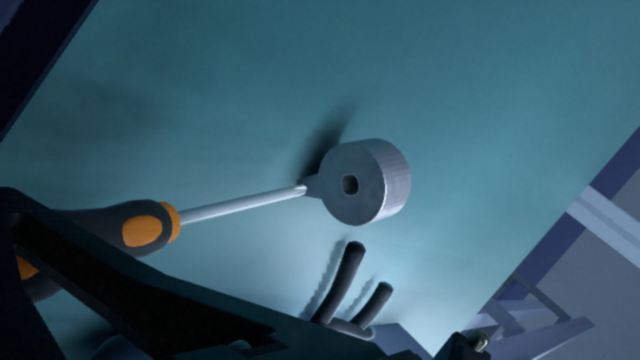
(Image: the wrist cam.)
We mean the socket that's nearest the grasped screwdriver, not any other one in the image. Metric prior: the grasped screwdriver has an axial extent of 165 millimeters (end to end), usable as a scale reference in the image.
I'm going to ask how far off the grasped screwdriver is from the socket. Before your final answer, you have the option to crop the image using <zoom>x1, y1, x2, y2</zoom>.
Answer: <zoom>230, 90, 370, 230</zoom>
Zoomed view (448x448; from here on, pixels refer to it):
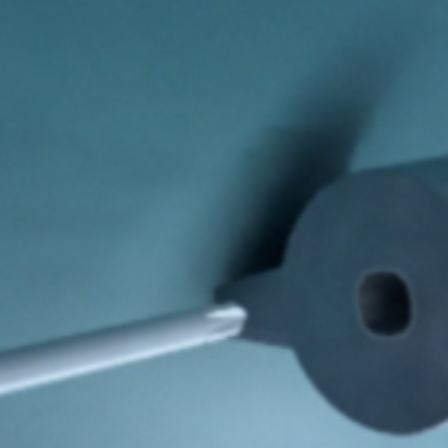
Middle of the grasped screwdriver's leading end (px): (241, 315)
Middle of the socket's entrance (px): (384, 303)
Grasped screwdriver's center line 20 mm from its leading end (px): (153, 336)
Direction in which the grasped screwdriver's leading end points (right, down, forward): [0.47, -0.10, 0.88]
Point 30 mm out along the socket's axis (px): (227, 344)
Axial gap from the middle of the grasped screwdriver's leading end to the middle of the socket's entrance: 19.2 mm
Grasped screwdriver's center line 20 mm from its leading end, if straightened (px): (126, 343)
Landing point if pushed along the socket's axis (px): (339, 291)
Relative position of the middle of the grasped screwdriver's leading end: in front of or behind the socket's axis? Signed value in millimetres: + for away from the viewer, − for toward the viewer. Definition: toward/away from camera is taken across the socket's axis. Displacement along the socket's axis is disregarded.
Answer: 6.3
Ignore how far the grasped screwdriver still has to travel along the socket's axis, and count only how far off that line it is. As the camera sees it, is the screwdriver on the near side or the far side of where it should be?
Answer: the far side
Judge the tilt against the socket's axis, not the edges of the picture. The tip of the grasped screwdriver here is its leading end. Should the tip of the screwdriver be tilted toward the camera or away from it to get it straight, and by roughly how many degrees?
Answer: Toward the camera, 11°
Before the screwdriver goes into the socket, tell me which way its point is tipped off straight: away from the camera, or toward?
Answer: Away
